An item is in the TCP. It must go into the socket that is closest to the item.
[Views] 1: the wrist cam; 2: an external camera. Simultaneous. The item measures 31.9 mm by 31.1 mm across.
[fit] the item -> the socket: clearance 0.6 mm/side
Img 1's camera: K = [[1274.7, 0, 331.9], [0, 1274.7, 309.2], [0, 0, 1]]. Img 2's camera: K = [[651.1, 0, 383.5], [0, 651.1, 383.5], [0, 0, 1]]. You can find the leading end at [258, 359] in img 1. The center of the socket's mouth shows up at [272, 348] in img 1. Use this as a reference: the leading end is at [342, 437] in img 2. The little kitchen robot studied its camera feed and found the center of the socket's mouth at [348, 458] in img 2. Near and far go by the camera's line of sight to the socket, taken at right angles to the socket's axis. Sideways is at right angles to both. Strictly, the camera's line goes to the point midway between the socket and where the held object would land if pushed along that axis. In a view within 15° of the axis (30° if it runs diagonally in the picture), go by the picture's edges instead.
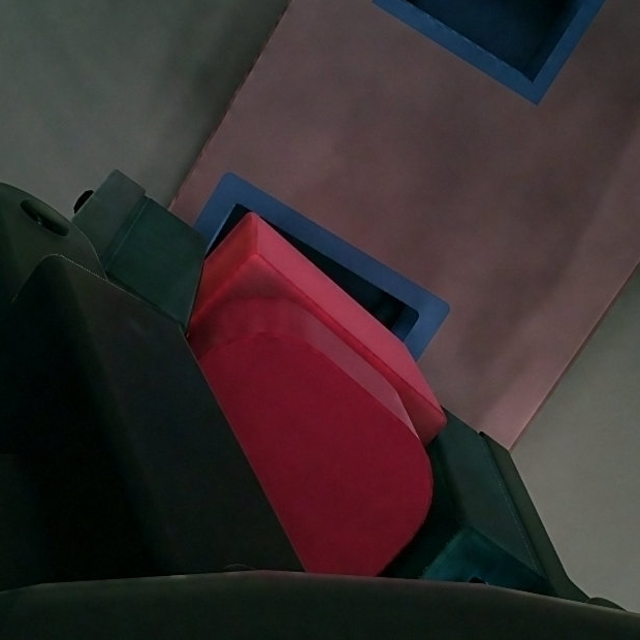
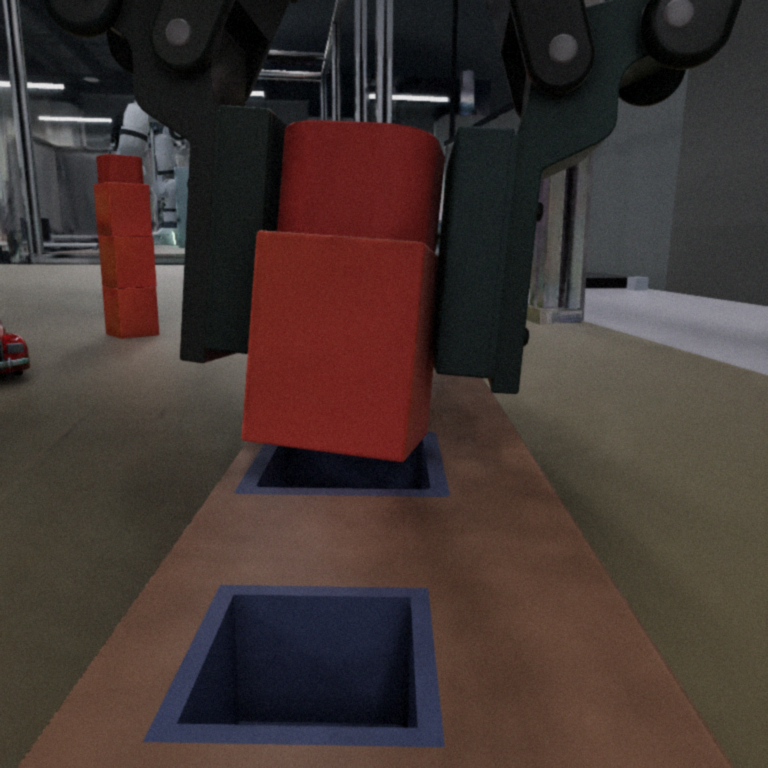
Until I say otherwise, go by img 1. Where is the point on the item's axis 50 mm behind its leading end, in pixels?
[266, 468]
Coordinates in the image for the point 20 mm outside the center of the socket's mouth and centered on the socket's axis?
[257, 390]
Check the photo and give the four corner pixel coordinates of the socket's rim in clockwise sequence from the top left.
[234, 200], [421, 313], [308, 488], [127, 382]
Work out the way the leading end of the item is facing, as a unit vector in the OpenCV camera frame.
[-0.07, -0.20, 0.98]
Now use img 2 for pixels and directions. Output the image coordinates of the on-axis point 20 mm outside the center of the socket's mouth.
[348, 364]
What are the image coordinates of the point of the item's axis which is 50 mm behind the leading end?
[364, 188]
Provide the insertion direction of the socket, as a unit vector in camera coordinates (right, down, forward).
[-0.01, 0.98, 0.22]
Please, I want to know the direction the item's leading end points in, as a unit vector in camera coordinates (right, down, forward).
[-0.09, 0.99, 0.10]
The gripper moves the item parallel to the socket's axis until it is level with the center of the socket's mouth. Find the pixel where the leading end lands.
[342, 460]
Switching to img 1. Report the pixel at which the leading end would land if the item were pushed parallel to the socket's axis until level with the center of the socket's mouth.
[262, 349]
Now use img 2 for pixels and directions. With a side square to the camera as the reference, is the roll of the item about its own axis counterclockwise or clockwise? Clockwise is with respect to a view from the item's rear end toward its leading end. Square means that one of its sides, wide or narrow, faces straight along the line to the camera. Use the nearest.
clockwise
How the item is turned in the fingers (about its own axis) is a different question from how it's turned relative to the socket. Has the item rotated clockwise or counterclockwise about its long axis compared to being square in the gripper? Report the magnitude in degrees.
clockwise, 5.3°
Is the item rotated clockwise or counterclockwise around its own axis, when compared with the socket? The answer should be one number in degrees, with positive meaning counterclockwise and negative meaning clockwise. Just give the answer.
-11.0
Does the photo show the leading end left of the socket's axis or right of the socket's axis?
left
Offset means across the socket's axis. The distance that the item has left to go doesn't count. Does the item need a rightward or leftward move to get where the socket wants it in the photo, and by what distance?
Rightward, 1 mm
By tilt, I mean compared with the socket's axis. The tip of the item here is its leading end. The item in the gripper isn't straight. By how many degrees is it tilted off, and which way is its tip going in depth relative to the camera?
6.5°, tip toward the camera
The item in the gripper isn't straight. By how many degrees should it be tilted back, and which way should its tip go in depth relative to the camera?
6.5°, tip away from the camera
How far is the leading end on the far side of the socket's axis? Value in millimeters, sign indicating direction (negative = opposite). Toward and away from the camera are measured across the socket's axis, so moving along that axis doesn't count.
-1
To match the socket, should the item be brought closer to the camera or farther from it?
Farther
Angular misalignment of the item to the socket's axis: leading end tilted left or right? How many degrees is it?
left, 5.1°
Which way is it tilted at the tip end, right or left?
left
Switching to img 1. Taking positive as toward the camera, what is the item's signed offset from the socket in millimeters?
-1 mm
